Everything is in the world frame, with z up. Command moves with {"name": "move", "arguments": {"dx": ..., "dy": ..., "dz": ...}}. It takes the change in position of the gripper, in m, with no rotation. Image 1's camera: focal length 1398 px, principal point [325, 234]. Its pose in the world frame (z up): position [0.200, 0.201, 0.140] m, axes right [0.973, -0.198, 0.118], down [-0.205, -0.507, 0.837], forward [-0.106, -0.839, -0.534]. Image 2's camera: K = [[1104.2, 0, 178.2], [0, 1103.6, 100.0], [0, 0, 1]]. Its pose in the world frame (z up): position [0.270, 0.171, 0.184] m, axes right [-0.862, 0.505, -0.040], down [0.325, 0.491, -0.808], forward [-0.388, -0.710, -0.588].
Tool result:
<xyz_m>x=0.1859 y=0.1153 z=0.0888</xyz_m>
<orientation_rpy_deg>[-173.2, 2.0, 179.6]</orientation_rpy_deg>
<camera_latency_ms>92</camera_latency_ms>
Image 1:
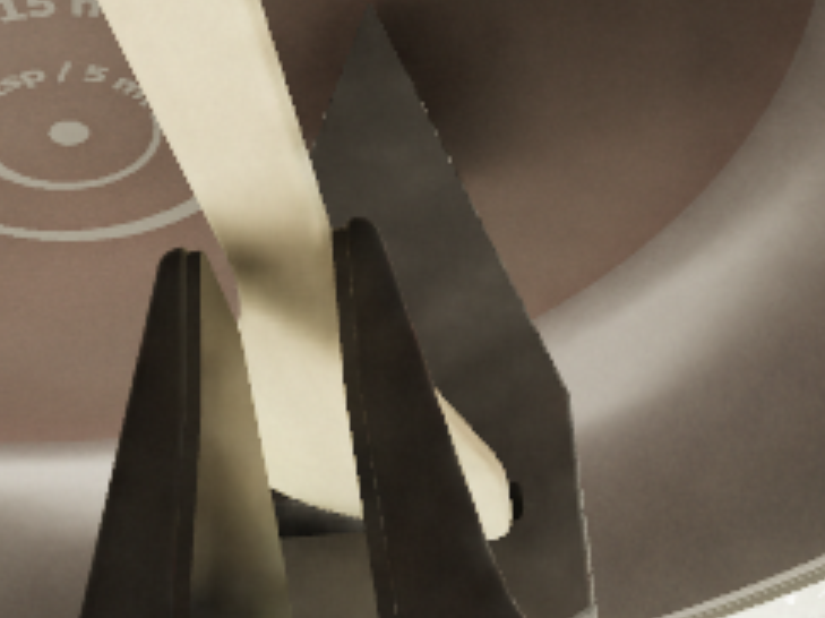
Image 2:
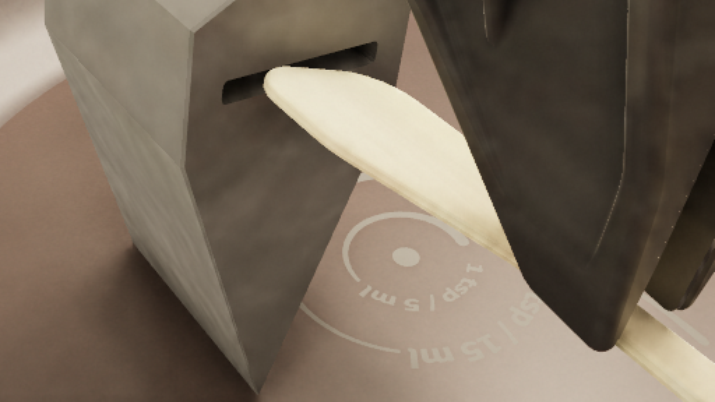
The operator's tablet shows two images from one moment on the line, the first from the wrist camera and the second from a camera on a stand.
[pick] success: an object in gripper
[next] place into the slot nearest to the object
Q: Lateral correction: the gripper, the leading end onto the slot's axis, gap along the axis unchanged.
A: {"name": "move", "arguments": {"dx": -0.0005, "dy": 0.0000, "dz": -0.0019}}
